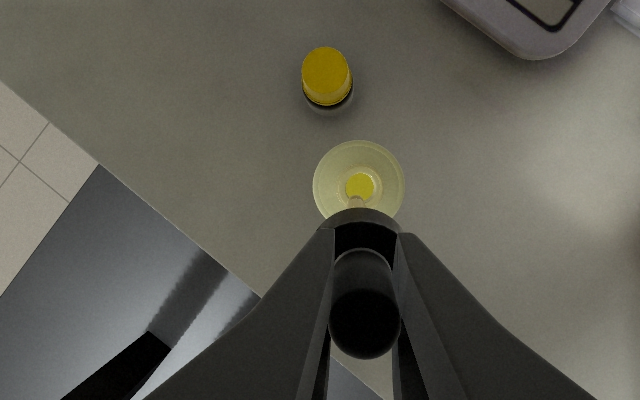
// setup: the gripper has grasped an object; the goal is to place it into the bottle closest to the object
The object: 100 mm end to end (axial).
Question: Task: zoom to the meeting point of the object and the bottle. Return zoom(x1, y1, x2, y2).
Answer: zoom(300, 160, 400, 260)
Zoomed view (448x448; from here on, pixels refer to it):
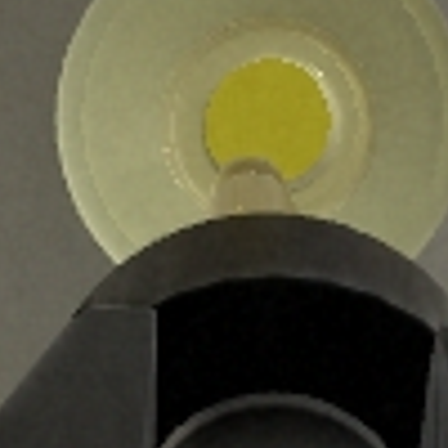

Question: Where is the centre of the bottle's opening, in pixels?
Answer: (272, 126)

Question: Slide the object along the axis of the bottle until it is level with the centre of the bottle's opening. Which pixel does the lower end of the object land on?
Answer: (247, 179)

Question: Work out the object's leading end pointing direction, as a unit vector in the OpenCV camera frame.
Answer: [0.06, -0.20, 0.98]

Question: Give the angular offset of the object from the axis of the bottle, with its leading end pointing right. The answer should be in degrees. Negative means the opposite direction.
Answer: 0

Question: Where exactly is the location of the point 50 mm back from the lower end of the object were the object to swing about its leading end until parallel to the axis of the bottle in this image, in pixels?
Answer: (267, 234)

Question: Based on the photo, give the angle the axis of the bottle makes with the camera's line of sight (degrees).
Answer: 2 deg

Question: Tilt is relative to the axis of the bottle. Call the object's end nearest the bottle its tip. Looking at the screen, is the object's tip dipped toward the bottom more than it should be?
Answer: No

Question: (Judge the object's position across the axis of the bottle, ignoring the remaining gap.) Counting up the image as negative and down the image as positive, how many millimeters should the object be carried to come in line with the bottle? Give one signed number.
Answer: -4.5 mm

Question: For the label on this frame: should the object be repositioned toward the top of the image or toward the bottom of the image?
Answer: Top
